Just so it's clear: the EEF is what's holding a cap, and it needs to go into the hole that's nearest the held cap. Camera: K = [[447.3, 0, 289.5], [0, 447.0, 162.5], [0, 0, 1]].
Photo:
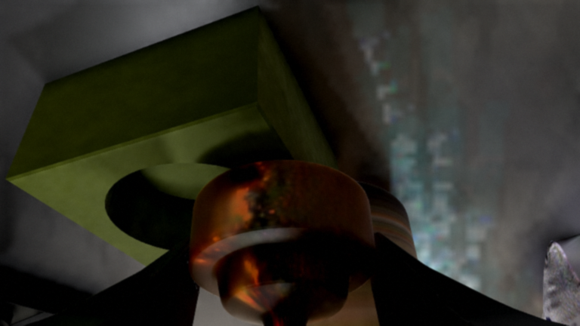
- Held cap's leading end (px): (282, 213)
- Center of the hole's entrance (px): (197, 215)
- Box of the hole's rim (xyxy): [104, 162, 284, 253]
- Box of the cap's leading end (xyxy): [193, 158, 369, 253]
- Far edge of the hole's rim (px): (201, 253)
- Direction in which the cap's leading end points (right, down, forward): [-0.03, -0.78, 0.62]
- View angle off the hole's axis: 60.1°
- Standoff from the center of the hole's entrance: 2 mm
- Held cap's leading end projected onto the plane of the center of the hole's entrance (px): (281, 208)
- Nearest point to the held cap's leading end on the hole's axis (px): (197, 219)

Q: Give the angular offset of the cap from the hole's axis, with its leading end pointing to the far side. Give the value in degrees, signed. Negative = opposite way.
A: 1.6

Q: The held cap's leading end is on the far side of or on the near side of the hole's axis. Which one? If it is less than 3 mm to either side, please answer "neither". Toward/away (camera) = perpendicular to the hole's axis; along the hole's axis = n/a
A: Near side

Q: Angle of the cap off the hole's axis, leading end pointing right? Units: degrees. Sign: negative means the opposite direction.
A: 0.8

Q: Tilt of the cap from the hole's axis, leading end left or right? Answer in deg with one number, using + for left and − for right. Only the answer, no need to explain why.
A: -0.8
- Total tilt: 1.8°
